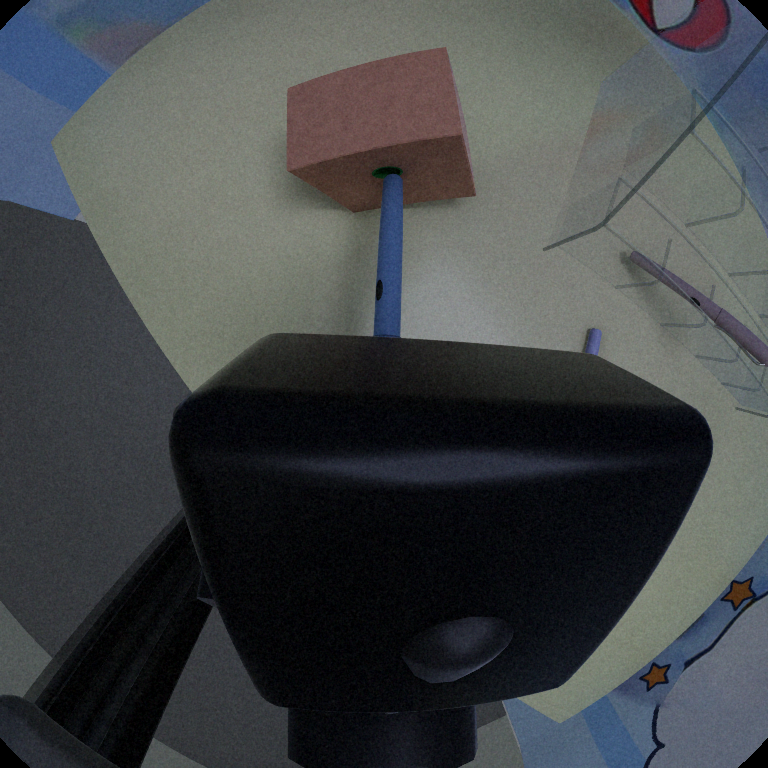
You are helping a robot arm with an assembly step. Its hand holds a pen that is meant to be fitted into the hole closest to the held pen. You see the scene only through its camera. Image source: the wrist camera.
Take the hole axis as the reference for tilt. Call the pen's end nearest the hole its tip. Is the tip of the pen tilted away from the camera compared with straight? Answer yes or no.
yes

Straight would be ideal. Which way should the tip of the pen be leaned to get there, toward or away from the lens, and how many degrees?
Toward the lens, 12°

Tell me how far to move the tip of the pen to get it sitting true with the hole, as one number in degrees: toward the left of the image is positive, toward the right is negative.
6°

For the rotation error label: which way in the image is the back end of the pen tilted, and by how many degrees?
Left, 6°

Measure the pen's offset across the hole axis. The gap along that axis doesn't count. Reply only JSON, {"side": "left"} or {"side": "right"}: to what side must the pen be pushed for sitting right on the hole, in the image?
{"side": "left"}

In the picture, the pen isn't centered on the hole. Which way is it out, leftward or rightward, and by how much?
Rightward, 3 mm
